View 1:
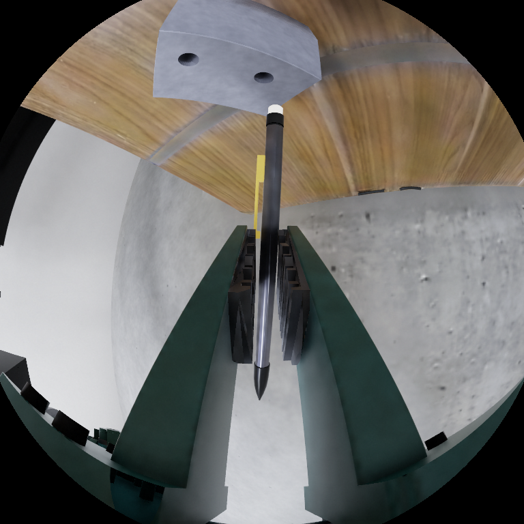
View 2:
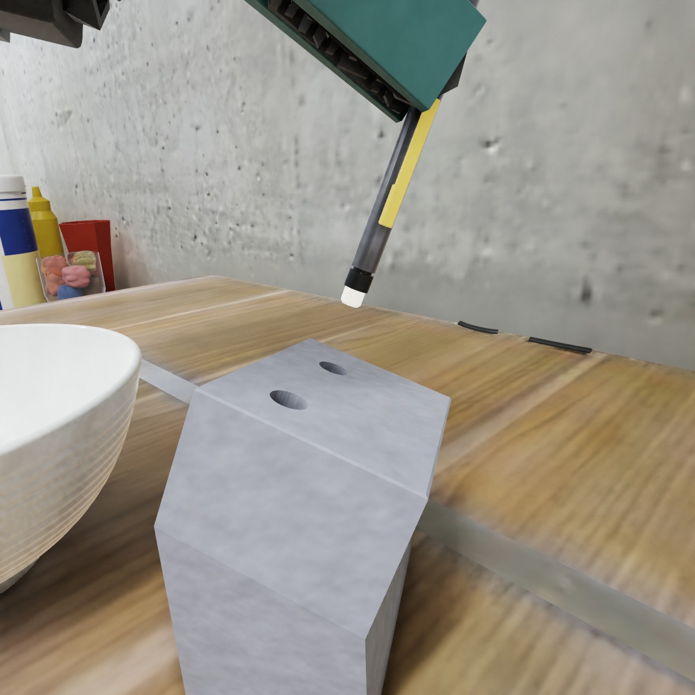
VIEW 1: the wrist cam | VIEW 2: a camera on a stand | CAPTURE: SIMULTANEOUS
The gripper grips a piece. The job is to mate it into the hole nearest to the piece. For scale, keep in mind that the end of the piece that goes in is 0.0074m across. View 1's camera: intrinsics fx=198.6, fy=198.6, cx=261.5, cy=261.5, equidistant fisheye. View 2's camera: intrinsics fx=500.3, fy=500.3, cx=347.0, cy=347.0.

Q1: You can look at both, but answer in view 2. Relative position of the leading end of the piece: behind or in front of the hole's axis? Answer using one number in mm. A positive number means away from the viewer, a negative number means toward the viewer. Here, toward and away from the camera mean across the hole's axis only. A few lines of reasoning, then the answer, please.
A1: View 2: leading end at (349, 304), hole at (333, 368)
View 1: leading end at (275, 107), hole at (263, 77)
Let g be the gap along the axis, d the offset away from view 2's camera, and s the offset to the right in view 2
s ≈ -2.0 mm
In view 2 it looks 19.0 mm out along the axis: 0.96 g + 0.29 d = 19.0
In view 1 it looks 6.0 mm across the axis (right is positive): 0.97 d - 0.25 s = 6.0
Solving: g = 18.1 mm, d = 5.7 mm
Final answer: 5.7

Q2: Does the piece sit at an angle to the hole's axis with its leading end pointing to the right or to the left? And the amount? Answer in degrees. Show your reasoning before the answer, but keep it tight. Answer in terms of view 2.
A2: Leading end at (349, 304)
50 mm back along its center line: (414, 132)
If it were straight, that would be at (412, 130)
The difference has a component of 2.3 px to the right
At about 3.73 px/mm, that's 2.3 / 3.73 = 0.6 mm
Its rear end leans asin(0.6 / 50) = 1° that way, so its leading end points to the left
Final answer: left, 1 deg

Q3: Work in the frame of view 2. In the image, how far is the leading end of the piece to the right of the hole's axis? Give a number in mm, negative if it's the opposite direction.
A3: -2.0

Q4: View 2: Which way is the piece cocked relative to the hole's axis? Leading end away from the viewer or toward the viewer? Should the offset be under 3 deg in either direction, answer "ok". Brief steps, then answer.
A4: If it were straight, the piece would be seen about 80° from end-on
It's seen about 81° from end-on
Its rear end leans 81 - 80 = 1° away from the viewer, so its leading end points toward the viewer
Final answer: ok
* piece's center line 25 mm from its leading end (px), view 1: (273, 158)
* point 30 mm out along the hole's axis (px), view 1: (260, 129)
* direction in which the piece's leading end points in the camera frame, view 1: [0.05, -0.97, -0.22]
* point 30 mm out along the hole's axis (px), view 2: (369, 270)
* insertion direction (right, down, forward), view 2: [-0.34, 0.91, 0.25]
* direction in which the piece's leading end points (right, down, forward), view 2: [-0.35, 0.91, 0.23]
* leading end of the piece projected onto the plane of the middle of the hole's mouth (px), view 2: (329, 360)
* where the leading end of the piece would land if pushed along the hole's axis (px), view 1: (276, 78)
